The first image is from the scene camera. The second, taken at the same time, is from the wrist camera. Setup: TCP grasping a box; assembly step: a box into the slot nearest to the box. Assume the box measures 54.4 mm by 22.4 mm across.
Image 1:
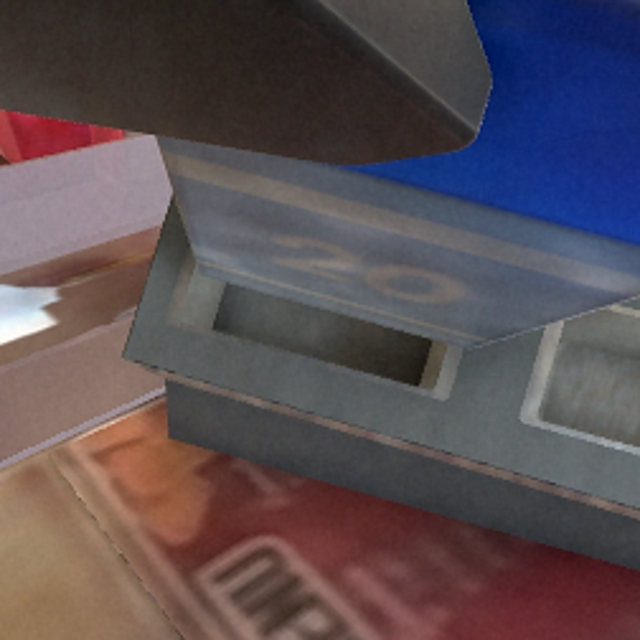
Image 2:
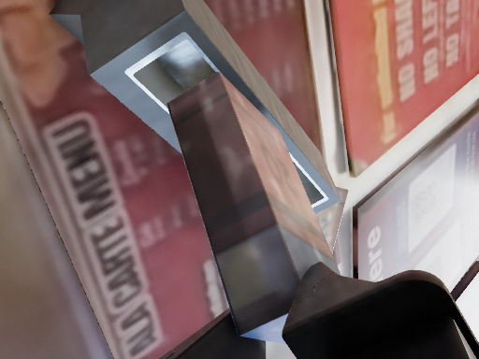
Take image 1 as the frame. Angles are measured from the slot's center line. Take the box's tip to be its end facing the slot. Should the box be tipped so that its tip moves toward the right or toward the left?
Its tip should move toward the right.
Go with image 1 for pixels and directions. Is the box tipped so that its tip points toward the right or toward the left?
Its tip points toward the left.
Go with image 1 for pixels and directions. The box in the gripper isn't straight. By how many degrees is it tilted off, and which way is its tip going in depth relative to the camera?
3.5°, tip away from the camera
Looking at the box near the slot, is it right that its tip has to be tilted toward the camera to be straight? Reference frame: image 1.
Yes
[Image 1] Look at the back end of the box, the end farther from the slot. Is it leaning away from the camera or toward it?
Toward it
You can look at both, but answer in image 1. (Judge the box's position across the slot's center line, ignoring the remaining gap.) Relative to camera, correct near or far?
Near
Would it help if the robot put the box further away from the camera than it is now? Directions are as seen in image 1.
No
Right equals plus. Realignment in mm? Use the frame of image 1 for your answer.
-6.5 mm
